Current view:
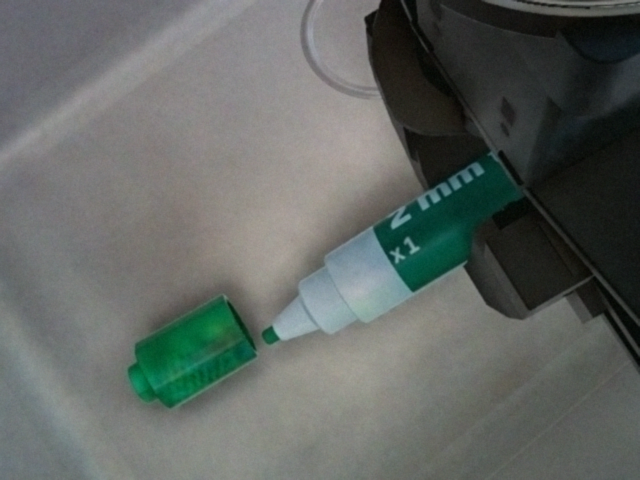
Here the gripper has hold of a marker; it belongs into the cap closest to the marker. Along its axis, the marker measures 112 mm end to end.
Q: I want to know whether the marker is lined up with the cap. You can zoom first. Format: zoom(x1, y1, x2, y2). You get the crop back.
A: zoom(170, 250, 360, 440)
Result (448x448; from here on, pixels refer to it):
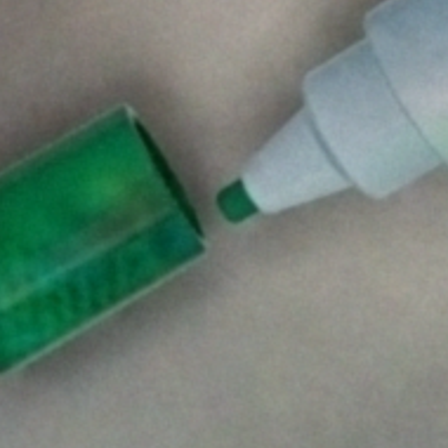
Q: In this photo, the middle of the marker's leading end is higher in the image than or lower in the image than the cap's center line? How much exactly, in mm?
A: Lower, 5.4 mm
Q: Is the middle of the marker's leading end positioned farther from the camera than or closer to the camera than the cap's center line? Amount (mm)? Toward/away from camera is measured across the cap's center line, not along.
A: Unclear from this view: somewhere between 11.0 mm closer and 0.0 mm. A closer look or another angle would help.
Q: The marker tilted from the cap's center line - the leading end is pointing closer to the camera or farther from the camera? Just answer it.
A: Farther
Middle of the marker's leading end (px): [224, 209]
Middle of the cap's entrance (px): [169, 177]
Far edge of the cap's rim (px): [174, 175]
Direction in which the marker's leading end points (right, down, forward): [-0.83, 0.53, 0.20]
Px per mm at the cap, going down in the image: 10.2
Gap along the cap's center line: 3.4 mm
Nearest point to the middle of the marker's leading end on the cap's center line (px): [199, 159]
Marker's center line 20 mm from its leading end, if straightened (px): [404, 104]
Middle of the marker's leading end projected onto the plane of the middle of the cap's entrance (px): [193, 228]
